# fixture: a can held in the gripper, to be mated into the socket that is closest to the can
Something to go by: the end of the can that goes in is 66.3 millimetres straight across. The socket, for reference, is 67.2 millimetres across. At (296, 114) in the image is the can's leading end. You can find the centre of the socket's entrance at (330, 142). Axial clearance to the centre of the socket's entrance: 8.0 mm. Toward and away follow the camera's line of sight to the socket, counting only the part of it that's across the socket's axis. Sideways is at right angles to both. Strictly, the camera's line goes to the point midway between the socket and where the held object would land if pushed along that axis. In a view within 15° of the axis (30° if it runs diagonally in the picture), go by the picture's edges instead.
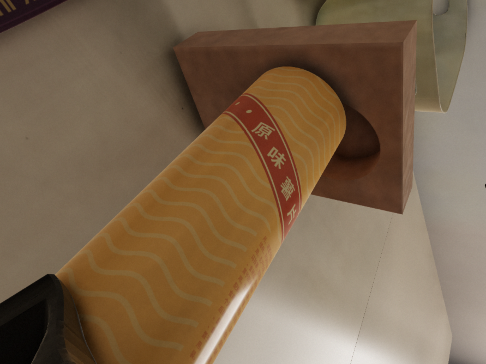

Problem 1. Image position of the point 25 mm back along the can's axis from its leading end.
(279, 136)

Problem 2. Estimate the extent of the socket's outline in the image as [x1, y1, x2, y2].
[285, 98, 380, 180]

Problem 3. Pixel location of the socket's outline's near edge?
(356, 110)

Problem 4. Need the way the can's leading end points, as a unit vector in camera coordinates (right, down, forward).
[0.46, -0.62, 0.64]

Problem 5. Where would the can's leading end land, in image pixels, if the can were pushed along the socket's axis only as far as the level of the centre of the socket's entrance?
(301, 108)

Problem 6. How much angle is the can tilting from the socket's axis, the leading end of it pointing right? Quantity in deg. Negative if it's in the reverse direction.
-1

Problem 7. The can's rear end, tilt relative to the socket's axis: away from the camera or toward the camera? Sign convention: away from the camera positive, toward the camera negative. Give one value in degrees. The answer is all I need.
-1

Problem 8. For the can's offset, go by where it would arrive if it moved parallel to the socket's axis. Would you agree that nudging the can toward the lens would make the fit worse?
Yes
